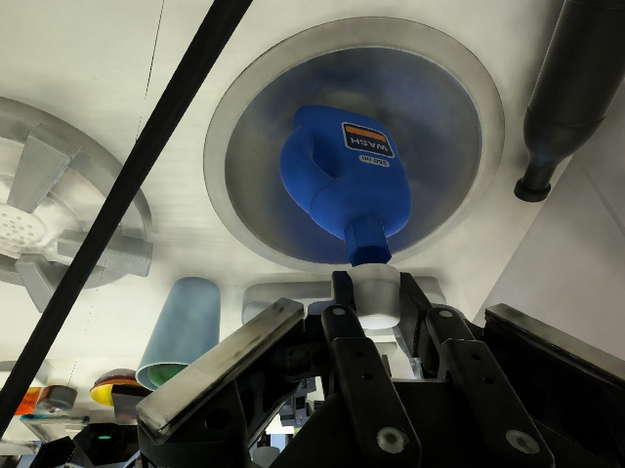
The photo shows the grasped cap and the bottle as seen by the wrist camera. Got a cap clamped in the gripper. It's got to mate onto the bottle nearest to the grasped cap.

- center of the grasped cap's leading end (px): (372, 274)
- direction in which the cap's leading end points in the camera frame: [0.03, -0.86, 0.51]
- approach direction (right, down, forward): [-0.06, -0.69, 0.72]
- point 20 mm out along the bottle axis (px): (378, 293)
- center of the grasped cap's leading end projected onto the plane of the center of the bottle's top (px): (370, 268)

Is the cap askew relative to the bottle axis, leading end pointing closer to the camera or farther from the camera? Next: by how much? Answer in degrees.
closer, 13°

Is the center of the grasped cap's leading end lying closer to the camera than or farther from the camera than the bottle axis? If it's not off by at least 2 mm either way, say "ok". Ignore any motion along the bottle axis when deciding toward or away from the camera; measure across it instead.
farther
